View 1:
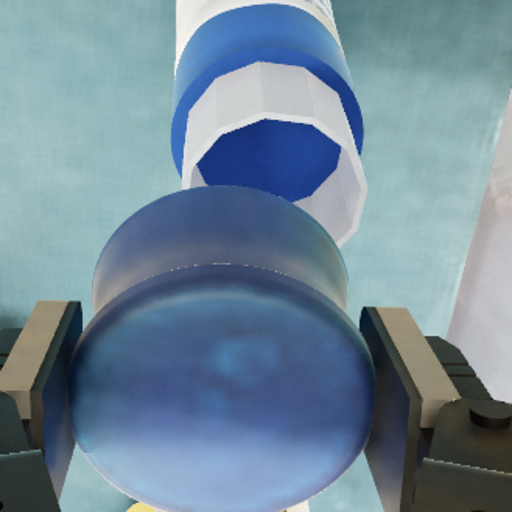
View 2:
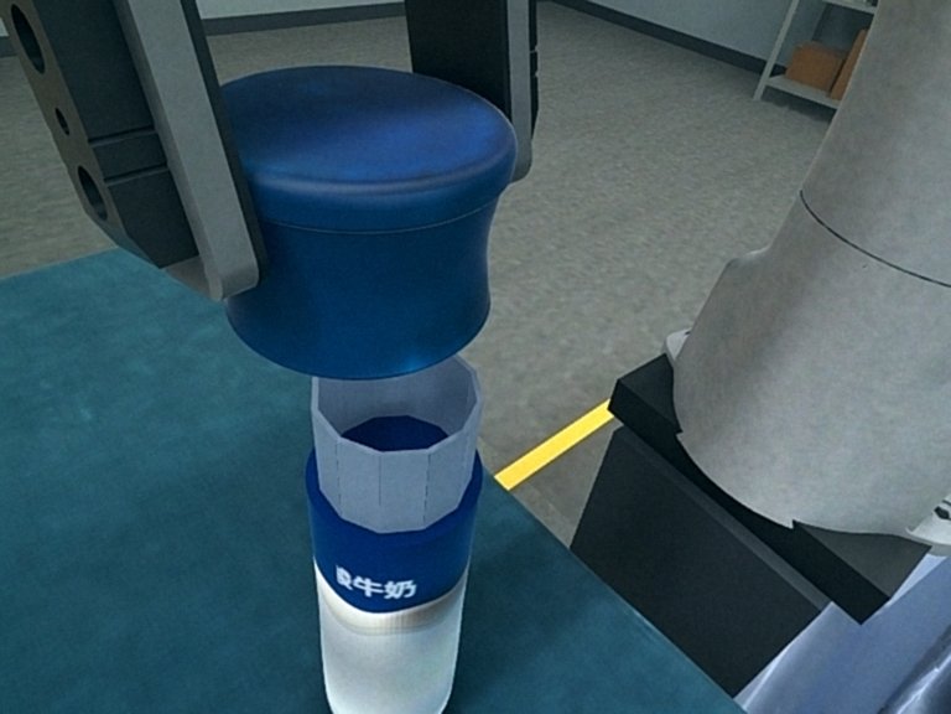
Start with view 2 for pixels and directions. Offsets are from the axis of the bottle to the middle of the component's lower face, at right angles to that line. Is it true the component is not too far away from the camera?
Yes

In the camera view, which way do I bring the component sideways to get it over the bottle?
To the right
